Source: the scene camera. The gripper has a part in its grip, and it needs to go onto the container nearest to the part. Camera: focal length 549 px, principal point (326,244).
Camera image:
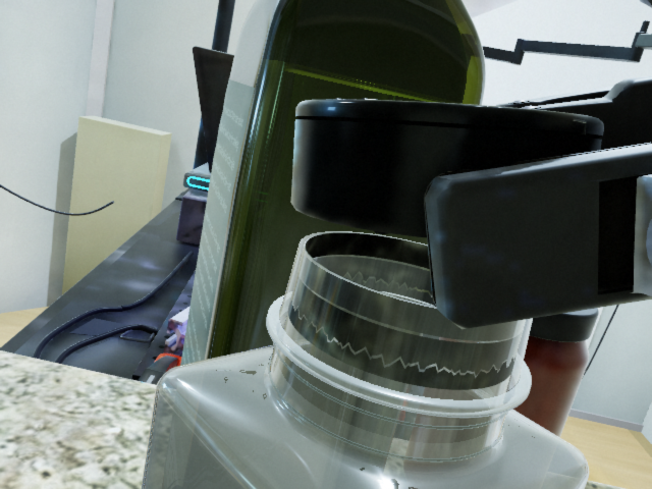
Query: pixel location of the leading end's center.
(432,213)
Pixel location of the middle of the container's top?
(415,264)
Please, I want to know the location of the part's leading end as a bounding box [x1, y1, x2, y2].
[290, 195, 586, 243]
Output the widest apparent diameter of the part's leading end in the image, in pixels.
297 px
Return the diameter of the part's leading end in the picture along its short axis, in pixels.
40 px
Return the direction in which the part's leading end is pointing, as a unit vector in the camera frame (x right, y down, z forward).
[-0.07, 0.98, 0.20]
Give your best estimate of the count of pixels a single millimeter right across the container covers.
4.9
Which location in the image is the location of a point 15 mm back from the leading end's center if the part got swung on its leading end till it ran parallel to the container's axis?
(453,136)
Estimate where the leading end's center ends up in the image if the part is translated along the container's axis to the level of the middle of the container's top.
(416,269)
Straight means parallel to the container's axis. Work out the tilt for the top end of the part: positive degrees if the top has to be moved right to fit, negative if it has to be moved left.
+9°
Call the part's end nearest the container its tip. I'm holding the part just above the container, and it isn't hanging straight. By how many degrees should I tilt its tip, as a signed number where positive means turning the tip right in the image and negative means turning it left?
-9°
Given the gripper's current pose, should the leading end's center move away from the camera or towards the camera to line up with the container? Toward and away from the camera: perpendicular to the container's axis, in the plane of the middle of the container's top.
away
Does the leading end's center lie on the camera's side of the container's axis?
yes
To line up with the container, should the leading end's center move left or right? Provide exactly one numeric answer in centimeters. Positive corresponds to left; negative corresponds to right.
0.06
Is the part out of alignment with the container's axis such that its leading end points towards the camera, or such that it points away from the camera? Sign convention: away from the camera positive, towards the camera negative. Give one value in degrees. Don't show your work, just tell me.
-1
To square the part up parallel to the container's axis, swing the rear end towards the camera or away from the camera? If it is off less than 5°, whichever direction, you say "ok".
ok
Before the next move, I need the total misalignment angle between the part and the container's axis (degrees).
9°
